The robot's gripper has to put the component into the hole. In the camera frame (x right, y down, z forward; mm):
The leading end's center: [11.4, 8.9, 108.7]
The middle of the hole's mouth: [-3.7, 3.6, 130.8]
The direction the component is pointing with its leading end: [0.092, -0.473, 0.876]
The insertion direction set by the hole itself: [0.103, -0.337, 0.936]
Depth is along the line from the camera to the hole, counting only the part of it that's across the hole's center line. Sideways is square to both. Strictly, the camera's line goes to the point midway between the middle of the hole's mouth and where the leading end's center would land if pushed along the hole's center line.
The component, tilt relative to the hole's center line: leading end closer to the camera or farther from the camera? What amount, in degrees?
8° closer
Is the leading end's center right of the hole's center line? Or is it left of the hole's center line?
Right
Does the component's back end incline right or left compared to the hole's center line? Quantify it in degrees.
2° right
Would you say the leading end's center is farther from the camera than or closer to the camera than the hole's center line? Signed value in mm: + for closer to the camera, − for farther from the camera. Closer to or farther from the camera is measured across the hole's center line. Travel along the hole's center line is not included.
+5
